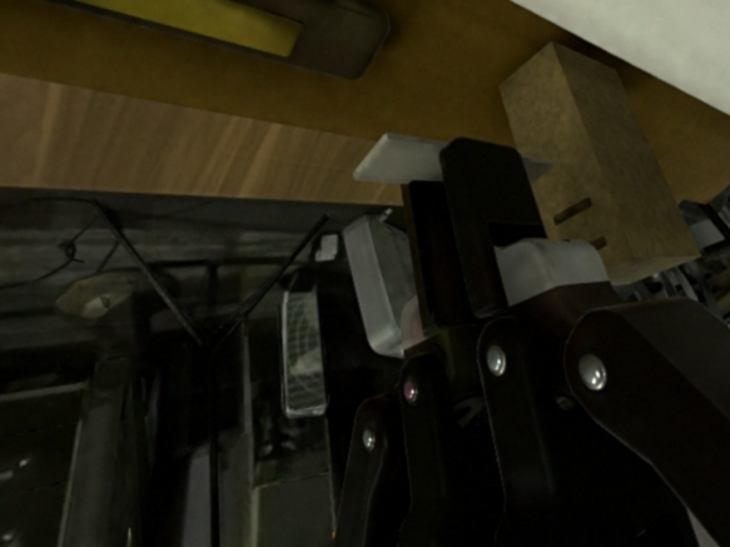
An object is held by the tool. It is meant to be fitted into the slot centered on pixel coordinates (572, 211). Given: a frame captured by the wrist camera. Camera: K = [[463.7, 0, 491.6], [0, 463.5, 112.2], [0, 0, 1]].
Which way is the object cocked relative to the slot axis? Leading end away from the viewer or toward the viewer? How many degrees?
away, 1 deg
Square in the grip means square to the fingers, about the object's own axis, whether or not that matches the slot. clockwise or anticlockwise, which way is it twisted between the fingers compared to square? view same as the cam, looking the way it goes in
anticlockwise
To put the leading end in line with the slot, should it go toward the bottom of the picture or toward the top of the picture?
down
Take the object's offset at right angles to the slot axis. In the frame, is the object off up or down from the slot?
up
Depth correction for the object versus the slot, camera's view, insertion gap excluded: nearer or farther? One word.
farther
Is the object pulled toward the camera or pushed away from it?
pulled
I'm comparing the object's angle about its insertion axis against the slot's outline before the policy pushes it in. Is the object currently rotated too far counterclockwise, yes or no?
Yes.
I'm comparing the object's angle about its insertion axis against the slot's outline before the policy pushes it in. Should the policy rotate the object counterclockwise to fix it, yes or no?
No.
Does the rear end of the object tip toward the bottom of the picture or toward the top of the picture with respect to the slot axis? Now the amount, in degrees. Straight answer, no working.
down, 2 deg
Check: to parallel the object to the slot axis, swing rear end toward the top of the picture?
yes
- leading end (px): [540, 174]
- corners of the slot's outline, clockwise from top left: [552, 216], [589, 196], [593, 205], [555, 225]
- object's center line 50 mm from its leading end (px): [392, 158]
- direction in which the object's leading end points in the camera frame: [0.72, 0.16, 0.67]
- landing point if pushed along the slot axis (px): [583, 181]
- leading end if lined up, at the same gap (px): [528, 207]
